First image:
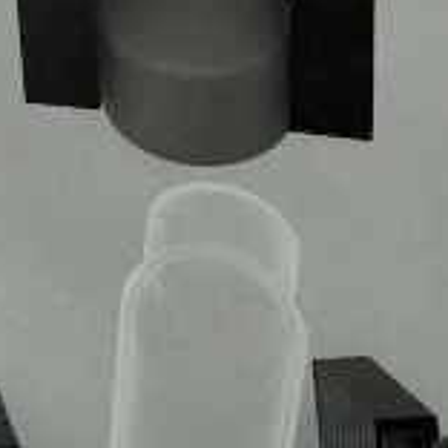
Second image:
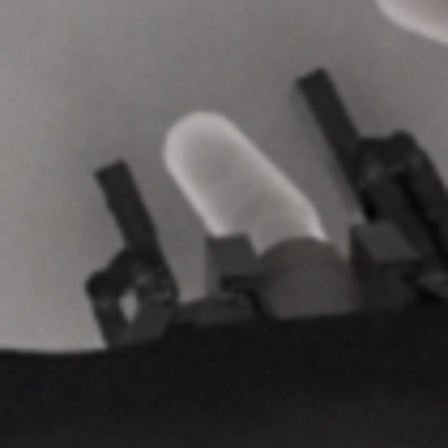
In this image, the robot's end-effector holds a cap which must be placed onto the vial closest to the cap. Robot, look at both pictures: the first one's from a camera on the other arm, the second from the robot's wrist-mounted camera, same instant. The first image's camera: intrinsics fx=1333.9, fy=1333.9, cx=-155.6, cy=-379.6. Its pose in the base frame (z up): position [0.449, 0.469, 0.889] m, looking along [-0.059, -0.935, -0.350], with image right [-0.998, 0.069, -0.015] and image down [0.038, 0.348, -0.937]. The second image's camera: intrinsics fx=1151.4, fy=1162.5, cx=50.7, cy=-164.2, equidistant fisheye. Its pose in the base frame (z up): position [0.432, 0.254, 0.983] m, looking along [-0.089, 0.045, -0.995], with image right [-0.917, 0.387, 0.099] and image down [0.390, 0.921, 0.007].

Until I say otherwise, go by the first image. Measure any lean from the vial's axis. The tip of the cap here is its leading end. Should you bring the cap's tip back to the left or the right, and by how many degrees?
The left, 5°

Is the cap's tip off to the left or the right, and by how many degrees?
The right, 5°

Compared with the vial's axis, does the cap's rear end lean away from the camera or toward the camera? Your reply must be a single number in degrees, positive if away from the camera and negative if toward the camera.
-3

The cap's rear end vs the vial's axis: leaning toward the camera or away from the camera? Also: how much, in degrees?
3 deg toward

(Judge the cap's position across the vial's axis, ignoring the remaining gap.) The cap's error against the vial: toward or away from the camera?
Away

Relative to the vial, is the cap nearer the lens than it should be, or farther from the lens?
Farther
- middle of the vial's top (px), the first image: [222, 226]
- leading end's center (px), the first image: [197, 99]
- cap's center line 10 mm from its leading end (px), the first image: [195, 22]
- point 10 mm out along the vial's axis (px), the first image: [230, 153]
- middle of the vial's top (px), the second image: [291, 256]
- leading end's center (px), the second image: [296, 284]
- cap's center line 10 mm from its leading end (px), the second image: [307, 308]
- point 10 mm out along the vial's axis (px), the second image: [306, 274]
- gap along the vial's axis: 16 mm
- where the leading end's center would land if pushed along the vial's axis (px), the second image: [272, 255]
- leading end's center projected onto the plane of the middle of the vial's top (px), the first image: [186, 214]
